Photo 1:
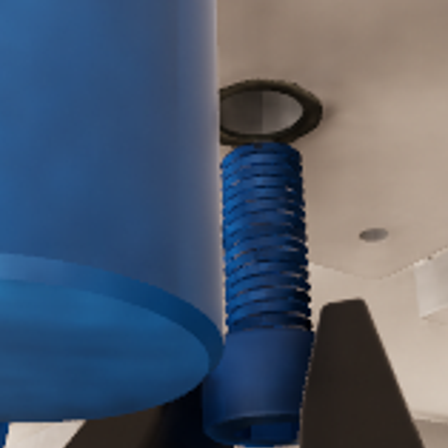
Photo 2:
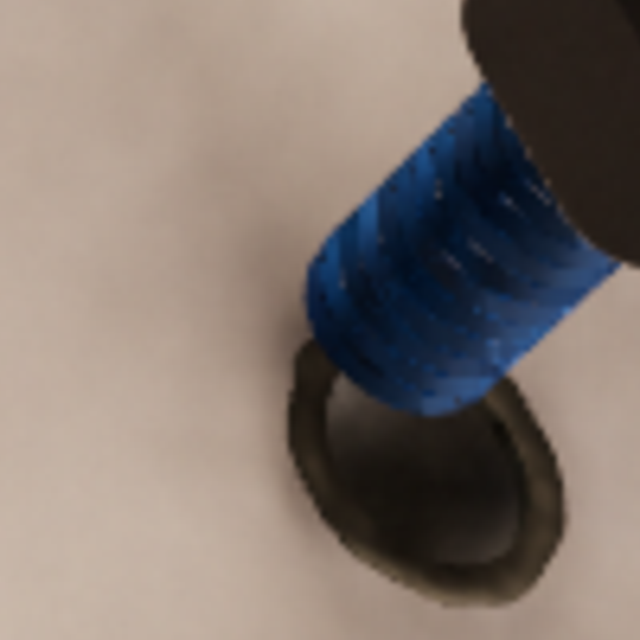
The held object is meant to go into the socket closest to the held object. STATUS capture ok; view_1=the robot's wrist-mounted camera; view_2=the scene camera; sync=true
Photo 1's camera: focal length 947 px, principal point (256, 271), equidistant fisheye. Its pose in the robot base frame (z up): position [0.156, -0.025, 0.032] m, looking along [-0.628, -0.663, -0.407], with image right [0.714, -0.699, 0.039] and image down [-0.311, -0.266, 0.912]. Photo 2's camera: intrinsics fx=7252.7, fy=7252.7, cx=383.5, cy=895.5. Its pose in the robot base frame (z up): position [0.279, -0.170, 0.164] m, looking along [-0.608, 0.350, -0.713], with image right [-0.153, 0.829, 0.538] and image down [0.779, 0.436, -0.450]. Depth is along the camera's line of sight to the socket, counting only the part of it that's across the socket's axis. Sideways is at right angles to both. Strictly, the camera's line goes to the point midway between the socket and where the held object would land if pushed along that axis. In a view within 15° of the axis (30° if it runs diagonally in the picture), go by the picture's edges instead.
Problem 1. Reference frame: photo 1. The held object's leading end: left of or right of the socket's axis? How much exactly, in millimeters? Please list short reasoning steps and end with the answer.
Leading end at (261, 160), socket at (258, 116)
Gap along the axis ≈ 2.3 mm
Pushed straight in, it lands at (260, 141)
Its miss has a component of 0.8 px right
Scale that way ≈ 9.99 px/mm
Offset = 0.8 / 9.99 = 0.1 mm
Answer: Right, 0.1 mm
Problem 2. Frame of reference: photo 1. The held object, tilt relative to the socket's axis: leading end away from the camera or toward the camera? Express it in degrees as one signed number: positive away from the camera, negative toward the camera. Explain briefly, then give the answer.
Leading end at (261, 160)
20 mm back along its center line: (269, 348)
If it were straight, that would be at (270, 347)
The difference has a component of 1.0 px away from the camera
At about 3.58 px/mm, that's 1.0 / 3.58 = 0.3 mm
Its rear end leans asin(0.3 / 20) = 1° that way, so its leading end points toward the camera
Answer: -1
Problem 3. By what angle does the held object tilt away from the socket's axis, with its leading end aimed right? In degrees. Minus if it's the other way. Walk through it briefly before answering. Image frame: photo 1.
Leading end at (261, 160)
20 mm back along its center line: (269, 348)
If it were straight, that would be at (270, 347)
The difference has a component of 0.6 px left
At about 10.83 px/mm, that's 0.6 / 10.83 = 0.1 mm
Its rear end leans asin(0.1 / 20) = 0° that way
Answer: 0
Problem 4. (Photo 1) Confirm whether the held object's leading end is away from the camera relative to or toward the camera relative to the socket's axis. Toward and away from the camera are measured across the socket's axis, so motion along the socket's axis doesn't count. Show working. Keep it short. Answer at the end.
Photo 1: leading end at (261, 160), socket at (258, 116)
Photo 2: leading end at (396, 323), socket at (428, 458)
Let g be the gap along the axis, d the offset away from photo 1's camera, and s the offset to the right in photo 1
s ≈ 0.1 mm
In photo 1 it looks 4.5 mm out along the axis: 0.84 g + 0.55 d = 4.5
In photo 2 it looks -4.5 mm across the axis (down is positive): -0.96 d - 0.28 s = -4.5
Solving: g = 2.3 mm, d = 4.7 mm
Answer: Away
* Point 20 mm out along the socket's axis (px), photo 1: (267, 306)
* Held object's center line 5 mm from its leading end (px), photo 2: (470, 251)
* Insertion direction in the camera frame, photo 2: [-0.54, 0.45, 0.71]
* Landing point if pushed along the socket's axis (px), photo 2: (363, 354)
